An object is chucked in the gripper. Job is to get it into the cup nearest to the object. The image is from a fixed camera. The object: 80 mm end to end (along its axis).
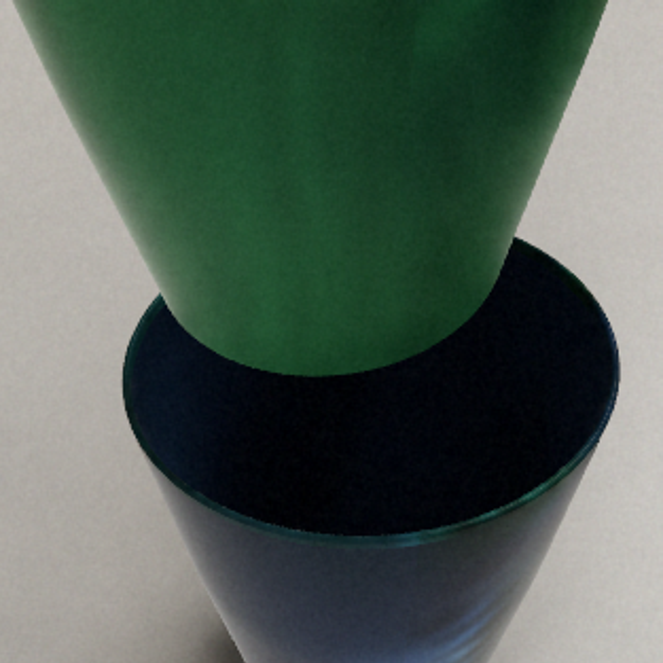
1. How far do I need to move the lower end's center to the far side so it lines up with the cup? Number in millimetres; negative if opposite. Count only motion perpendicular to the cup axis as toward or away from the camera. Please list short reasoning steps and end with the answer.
Lower end at (325, 244), cup at (361, 353)
Gap along the axis ≈ 20.9 mm
Pushed straight in, it lands at (327, 349)
Its miss has a component of 5.8 px to the far side
Scale that way ≈ 4.11 px/mm
Offset = 5.8 / 4.11 = 1.4 mm
So: -1.4
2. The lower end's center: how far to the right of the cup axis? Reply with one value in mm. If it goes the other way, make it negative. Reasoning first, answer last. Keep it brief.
Lower end at (325, 244), cup at (361, 353)
Gap along the axis ≈ 20.9 mm
Pushed straight in, it lands at (327, 349)
Its miss has a component of 33.3 px left
Scale that way ≈ 6.21 px/mm
Offset = 33.3 / 6.21 = 5.4 mm
So: -5.4
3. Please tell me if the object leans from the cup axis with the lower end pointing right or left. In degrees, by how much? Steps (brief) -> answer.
Lower end at (325, 244)
30 mm back along its center line: (318, 73)
If it were straight, that would be at (321, 57)
The difference has a component of 3.0 px left
At about 7.76 px/mm, that's 3.0 / 7.76 = 0.4 mm
Its top leans asin(0.4 / 30) = 1° that way, so its lower end points right
So: 1° right
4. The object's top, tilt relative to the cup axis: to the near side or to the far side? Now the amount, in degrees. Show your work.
Lower end at (325, 244)
30 mm back along its center line: (318, 73)
If it were straight, that would be at (321, 57)
The difference has a component of 14.2 px to the near side
At about 3.99 px/mm, that's 14.2 / 3.99 = 3.6 mm
Its top leans asin(3.6 / 30) = 7° that way, so its lower end points to the far side
So: 7° to the near side
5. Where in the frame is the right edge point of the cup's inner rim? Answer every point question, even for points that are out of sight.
(611, 344)
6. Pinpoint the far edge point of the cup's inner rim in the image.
(358, 212)
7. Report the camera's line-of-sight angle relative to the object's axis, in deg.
46
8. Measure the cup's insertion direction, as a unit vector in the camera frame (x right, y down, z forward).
[0.15, 0.63, 0.76]
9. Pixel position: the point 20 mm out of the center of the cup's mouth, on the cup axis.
(362, 253)
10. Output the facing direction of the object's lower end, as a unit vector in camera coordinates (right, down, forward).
[0.17, 0.53, 0.83]
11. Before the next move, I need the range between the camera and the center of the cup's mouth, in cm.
19.8 cm
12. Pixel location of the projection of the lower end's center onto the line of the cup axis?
(362, 248)
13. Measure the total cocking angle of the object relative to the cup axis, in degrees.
7
